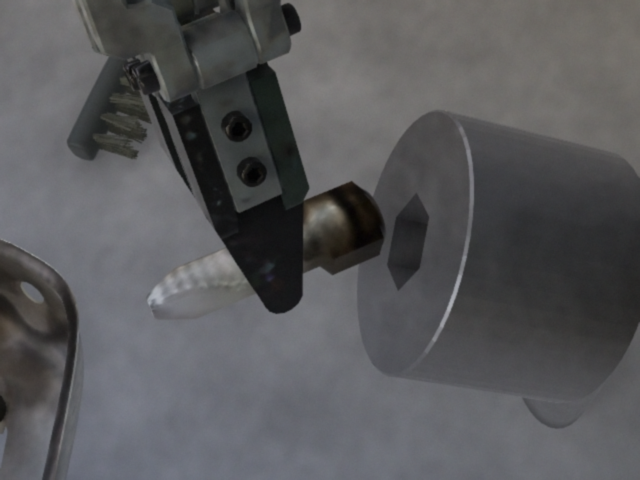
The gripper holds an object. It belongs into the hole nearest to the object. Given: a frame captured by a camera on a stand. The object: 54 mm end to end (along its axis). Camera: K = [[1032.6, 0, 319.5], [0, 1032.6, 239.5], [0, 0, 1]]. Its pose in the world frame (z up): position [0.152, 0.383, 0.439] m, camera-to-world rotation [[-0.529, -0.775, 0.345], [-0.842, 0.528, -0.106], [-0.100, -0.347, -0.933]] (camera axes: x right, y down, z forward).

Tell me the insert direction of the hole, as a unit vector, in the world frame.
[-0.53, -0.72, -0.44]
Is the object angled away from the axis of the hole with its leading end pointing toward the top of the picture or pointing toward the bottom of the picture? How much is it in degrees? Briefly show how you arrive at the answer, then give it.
Leading end at (375, 214)
50 mm back along its center line: (169, 300)
If it were straight, that would be at (157, 169)
The difference has a component of 126.8 px toward the bottom of the picture
At about 4.69 px/mm, that's 126.8 / 4.69 = 27.0 mm
Its back end leans asin(27.0 / 50) = 33° that way, so its leading end points toward the top of the picture
So: 33 degrees up
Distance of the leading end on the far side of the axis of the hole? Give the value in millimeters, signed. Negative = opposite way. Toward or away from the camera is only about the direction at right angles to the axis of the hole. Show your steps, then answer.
Leading end at (375, 214), hole at (407, 241)
Gap along the axis ≈ 7.5 mm
Pushed straight in, it lands at (405, 220)
Its miss has a component of 6.0 px further from the camera
Scale that way ≈ 1.66 px/mm
Offset = 6.0 / 1.66 = 3.6 mm
So: 3.6
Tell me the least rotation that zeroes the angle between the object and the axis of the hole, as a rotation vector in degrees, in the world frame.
[18, 3, -27]
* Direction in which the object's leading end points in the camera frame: [0.90, -0.38, 0.23]
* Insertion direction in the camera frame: [0.94, 0.18, 0.30]
